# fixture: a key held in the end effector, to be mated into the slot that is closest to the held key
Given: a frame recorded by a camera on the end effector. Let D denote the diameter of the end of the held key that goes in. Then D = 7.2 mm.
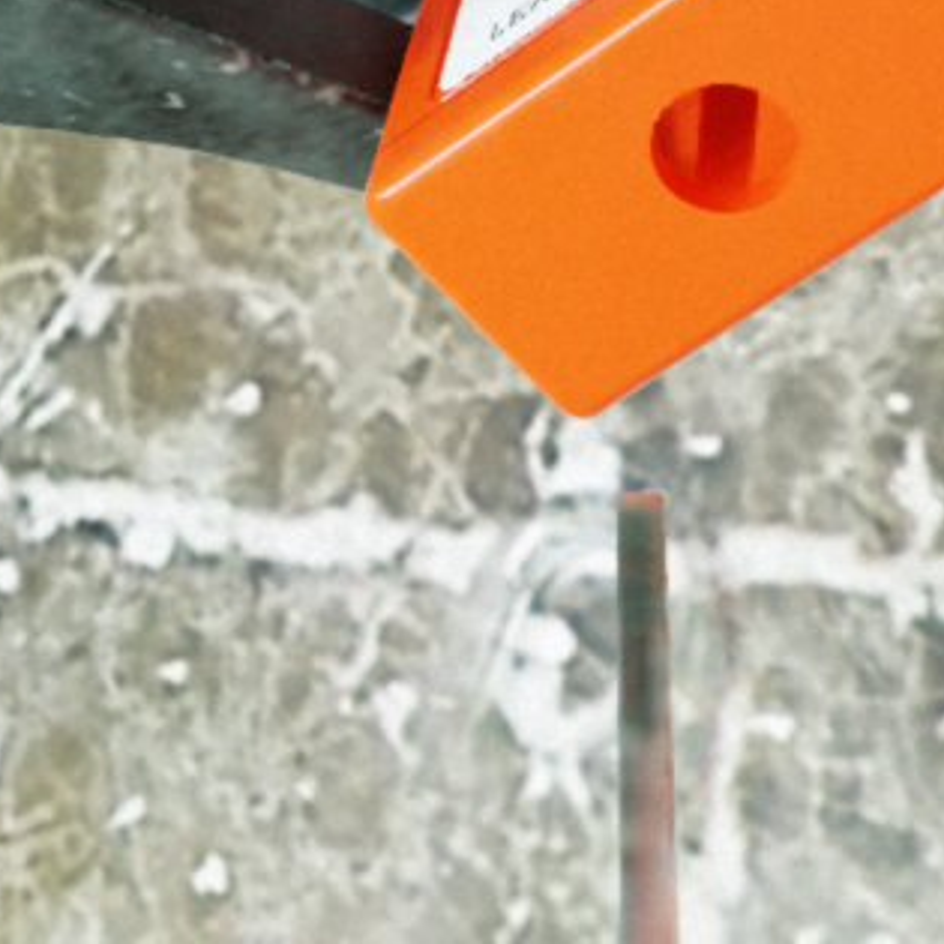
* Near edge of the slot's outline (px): (730, 83)
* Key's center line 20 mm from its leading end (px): (647, 857)
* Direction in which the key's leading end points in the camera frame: [-0.01, -0.43, 0.90]
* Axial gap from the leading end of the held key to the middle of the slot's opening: 28.3 mm
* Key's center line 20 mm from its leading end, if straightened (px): (608, 847)
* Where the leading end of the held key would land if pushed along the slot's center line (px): (672, 182)
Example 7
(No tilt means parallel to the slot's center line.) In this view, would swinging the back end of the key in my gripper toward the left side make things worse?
No
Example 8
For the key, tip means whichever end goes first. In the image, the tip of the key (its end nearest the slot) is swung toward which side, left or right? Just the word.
left
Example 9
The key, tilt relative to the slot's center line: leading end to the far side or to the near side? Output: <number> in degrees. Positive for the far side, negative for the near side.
-1
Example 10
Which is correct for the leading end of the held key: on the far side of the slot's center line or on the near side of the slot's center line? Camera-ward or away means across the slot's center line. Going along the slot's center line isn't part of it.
Far side
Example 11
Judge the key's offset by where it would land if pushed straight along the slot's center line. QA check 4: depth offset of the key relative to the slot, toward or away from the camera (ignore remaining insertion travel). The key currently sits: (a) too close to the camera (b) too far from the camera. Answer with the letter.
b
